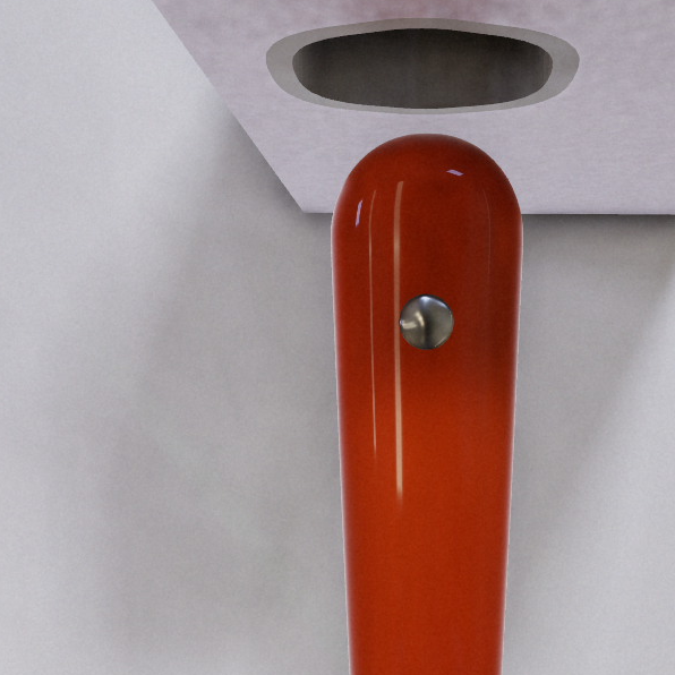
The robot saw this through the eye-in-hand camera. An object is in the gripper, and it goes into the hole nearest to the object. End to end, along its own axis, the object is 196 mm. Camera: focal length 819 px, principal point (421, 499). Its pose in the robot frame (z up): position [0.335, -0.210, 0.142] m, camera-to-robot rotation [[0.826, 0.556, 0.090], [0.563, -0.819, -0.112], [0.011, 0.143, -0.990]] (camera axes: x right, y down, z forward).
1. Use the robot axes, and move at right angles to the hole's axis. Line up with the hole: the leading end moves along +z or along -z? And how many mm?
0 mm

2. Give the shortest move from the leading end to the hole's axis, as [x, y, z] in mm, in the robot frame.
[-0.4, -0.3, -0.4]

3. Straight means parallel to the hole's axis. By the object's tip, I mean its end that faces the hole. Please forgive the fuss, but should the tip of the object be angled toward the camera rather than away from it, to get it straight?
No

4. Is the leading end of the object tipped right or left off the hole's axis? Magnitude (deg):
0 degrees

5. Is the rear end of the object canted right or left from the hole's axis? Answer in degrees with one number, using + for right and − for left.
0

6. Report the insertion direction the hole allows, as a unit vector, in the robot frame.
[-0.56, 0.83, 0.00]

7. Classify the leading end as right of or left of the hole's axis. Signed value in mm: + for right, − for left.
0

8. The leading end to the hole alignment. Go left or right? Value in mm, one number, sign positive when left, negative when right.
0

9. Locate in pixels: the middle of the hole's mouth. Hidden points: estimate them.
(422, 74)

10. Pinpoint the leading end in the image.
(427, 135)

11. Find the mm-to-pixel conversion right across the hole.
11.0

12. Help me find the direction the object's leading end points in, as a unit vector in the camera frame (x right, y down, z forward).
[0.00, -0.98, -0.22]

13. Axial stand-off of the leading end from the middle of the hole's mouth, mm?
5 mm

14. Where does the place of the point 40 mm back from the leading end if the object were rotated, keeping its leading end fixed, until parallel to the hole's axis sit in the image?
(424, 562)

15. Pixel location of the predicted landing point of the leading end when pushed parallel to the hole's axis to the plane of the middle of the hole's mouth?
(427, 72)
